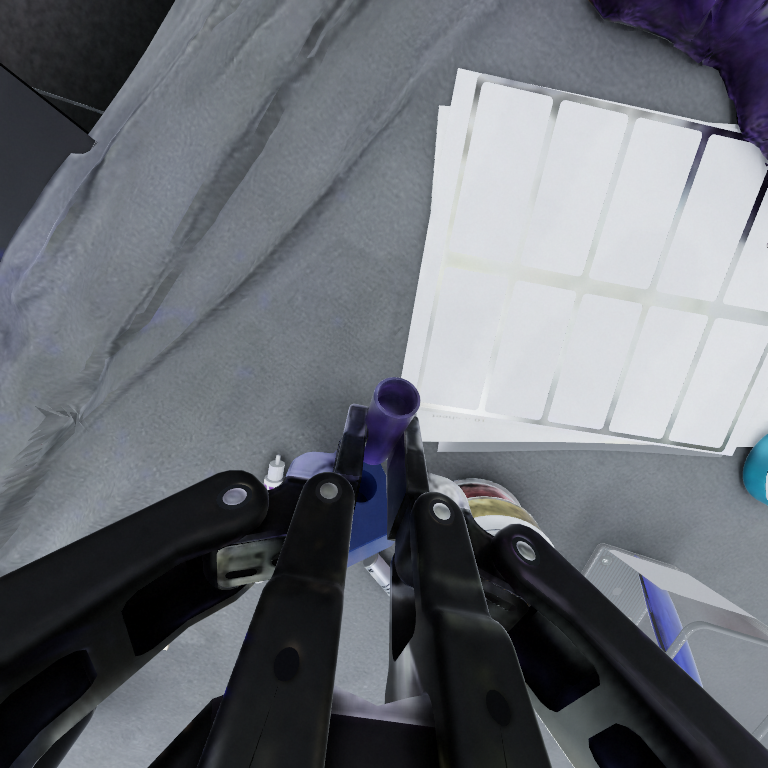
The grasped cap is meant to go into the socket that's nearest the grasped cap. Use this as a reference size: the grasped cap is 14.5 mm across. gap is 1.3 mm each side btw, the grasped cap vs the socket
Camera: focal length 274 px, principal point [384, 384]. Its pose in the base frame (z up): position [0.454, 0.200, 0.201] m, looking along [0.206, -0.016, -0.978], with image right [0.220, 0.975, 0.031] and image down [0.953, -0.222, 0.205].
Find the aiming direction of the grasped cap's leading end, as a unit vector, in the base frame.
[0.63, -0.32, -0.71]
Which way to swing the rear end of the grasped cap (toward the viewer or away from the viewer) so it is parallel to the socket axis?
Away
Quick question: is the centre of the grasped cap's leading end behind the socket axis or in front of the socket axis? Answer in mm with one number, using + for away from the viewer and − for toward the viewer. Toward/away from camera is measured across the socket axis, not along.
2
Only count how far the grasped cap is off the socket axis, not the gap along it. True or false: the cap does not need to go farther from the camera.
True
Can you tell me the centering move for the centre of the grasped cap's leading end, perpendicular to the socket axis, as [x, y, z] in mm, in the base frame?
[0.9, -0.8, 1.7]
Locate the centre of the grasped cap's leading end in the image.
[373, 448]
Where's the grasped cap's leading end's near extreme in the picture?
[367, 464]
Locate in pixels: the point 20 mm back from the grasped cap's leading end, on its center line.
[381, 430]
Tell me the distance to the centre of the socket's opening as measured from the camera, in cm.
14.9 cm
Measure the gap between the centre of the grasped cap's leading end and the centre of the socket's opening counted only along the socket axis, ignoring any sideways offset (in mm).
33
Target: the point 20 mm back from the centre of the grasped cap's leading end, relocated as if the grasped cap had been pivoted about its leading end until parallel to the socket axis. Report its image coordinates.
[382, 420]
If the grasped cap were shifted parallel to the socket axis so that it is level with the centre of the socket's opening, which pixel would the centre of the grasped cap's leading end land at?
[361, 481]
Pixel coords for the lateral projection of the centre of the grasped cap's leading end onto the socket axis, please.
[371, 452]
